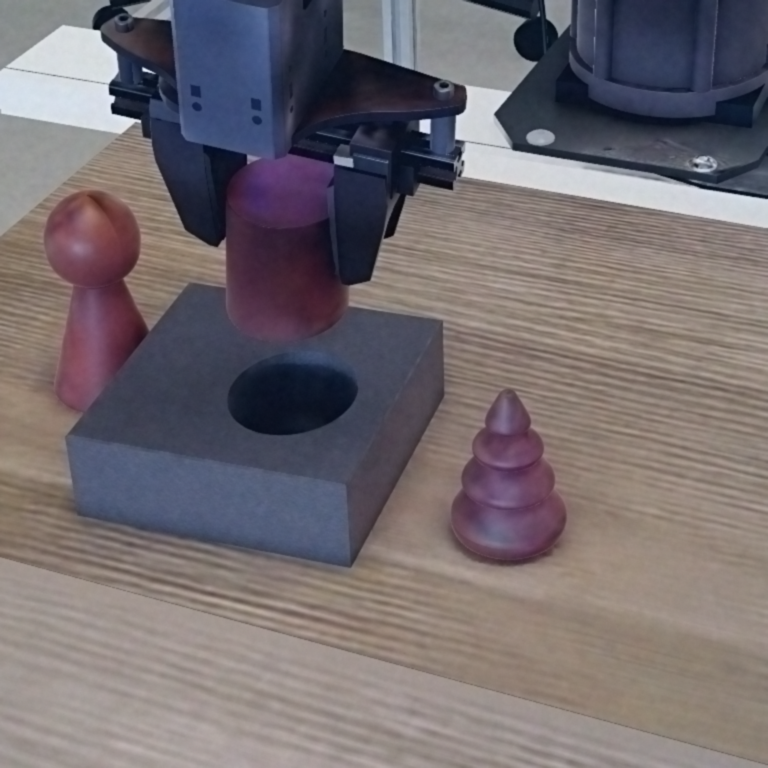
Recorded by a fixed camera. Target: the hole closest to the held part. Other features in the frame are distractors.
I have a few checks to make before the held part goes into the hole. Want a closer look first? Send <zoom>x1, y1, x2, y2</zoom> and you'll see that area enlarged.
<zoom>130, 80, 570, 520</zoom>
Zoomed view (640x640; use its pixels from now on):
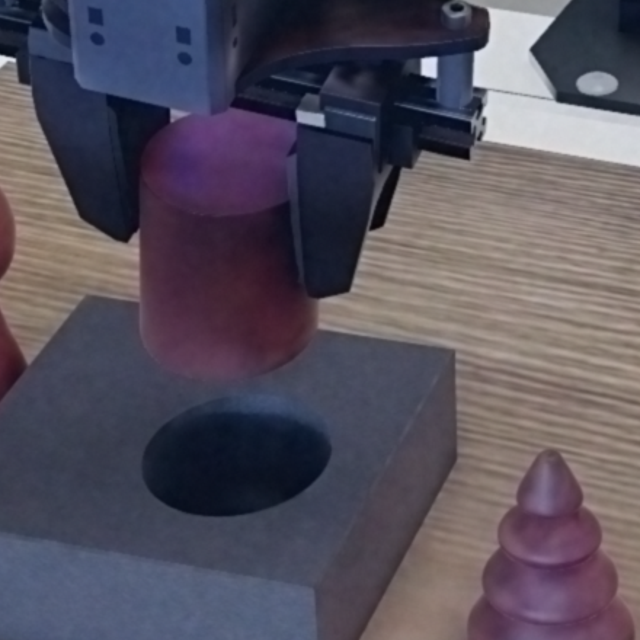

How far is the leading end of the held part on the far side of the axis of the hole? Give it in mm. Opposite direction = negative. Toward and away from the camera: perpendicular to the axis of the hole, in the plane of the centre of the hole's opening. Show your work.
Lower end at (229, 323), hole at (237, 453)
Gap along the axis ≈ 35.4 mm
Pushed straight in, it lands at (240, 466)
Its miss has a component of 13.3 px closer to the camera
Scale that way ≈ 2.66 px/mm
Offset = 13.3 / 2.66 = 5.0 mm
=> -5.0

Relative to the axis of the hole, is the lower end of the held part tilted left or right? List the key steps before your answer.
Lower end at (229, 323)
30 mm back along its center line: (232, 199)
If it were straight, that would be at (220, 194)
The difference has a component of 12.0 px right
At about 5.07 px/mm, that's 12.0 / 5.07 = 2.4 mm
Its upper end leans asin(2.4 / 30) = 5° that way, so its lower end points left
=> left

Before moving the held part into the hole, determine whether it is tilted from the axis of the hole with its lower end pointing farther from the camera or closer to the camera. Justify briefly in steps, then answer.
If it were straight, the held part would be seen about 58° from end-on
It's seen about 55° from end-on
Its upper end leans 58 - 55 = 3° closer to the camera, so its lower end points farther from the camera
=> farther

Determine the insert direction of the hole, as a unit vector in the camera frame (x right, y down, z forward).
[0.03, 0.83, 0.56]

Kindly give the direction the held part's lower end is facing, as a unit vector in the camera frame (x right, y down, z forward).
[-0.05, 0.79, 0.60]
